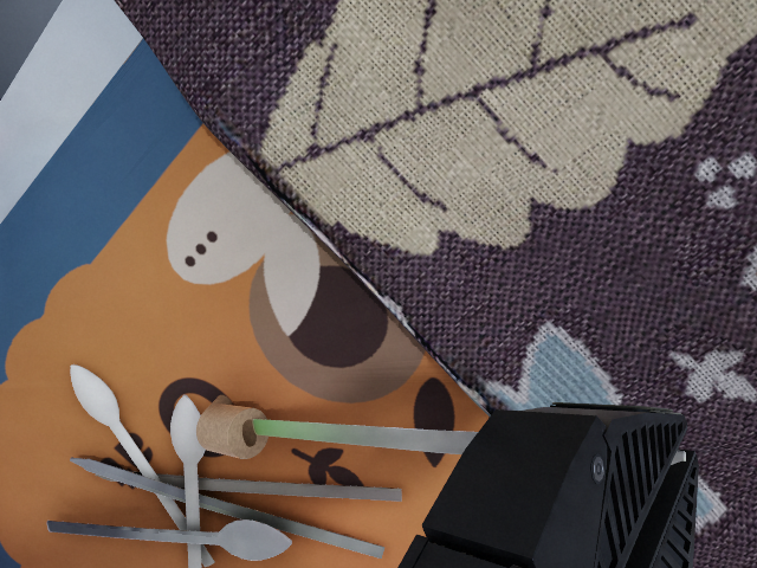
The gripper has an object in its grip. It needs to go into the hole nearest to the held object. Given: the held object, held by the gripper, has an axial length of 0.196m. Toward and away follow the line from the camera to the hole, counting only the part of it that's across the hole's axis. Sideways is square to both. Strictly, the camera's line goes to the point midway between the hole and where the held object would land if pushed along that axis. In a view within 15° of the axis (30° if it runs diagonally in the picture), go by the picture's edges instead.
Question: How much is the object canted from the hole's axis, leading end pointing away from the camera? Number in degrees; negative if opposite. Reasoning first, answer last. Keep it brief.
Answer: If it were straight, the object would be seen about 36° from end-on
It's seen about 33° from end-on
Its tail end leans 36 - 33 = 3° towards the camera, so its leading end points away from the camera
Final answer: 3

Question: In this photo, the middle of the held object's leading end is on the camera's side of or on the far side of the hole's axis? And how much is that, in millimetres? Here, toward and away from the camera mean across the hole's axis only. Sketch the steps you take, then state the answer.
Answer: Leading end at [255, 426], hole at [249, 433]
Gap along the axis ≈ 6.6 mm
Pushed straight in, it lands at [247, 425]
Its miss has a component of 3.2 px towards the camera
Scale that way ≈ 1.58 px/mm
Offset = 3.2 / 1.58 = 2.0 mm
Final answer: Camera's side, 2.0 mm

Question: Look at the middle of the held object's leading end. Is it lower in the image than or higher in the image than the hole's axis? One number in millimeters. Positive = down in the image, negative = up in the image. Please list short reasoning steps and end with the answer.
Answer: Leading end at [255, 426], hole at [249, 433]
Gap along the axis ≈ 6.6 mm
Pushed straight in, it lands at [247, 425]
Its miss has a component of 7.3 px up in the image
Scale that way ≈ 2.0 px/mm
Offset = 7.3 / 2.0 = 3.6 mm
Final answer: -3.6

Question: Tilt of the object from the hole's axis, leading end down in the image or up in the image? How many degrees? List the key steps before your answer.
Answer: Leading end at [255, 426]
50 mm back along its center line: [317, 431]
If it were straight, that would be at [319, 437]
The difference has a component of 5.9 px up in the image
At about 2.32 px/mm, that's 5.9 / 2.32 = 2.5 mm
Its tail end leans asin(2.5 / 50) = 3° that way, so its leading end points down in the image
Final answer: Down, 3°

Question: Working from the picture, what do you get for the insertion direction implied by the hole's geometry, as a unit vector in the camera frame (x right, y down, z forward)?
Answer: [-0.75, 0.09, 0.66]

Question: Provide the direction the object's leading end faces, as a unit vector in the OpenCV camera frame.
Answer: [-0.73, 0.15, 0.67]
